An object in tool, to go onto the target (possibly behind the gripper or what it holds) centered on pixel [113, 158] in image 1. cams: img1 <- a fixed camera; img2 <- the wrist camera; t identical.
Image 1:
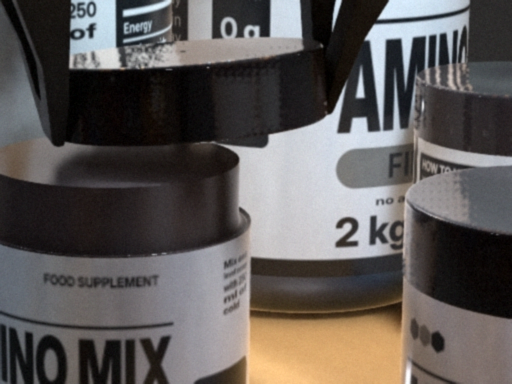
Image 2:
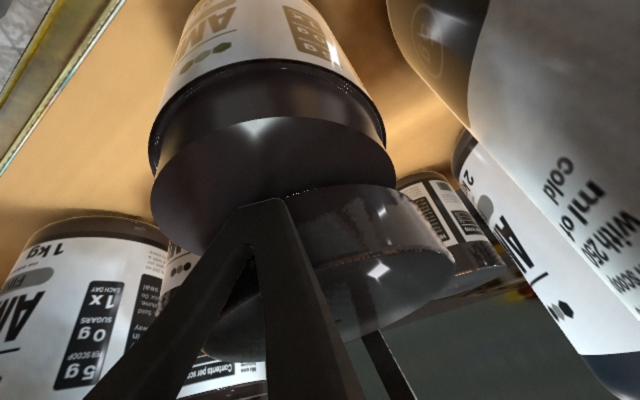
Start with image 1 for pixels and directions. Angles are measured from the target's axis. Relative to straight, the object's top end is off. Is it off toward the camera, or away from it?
away
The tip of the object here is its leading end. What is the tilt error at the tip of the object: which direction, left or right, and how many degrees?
Right, 5°
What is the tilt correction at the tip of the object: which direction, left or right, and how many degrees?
Left, 5°
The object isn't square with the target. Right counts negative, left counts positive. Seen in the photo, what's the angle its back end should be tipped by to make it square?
-5°
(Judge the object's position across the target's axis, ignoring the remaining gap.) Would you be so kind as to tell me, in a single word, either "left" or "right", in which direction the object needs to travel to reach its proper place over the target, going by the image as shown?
left
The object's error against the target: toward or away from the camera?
Away
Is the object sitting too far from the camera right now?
Yes
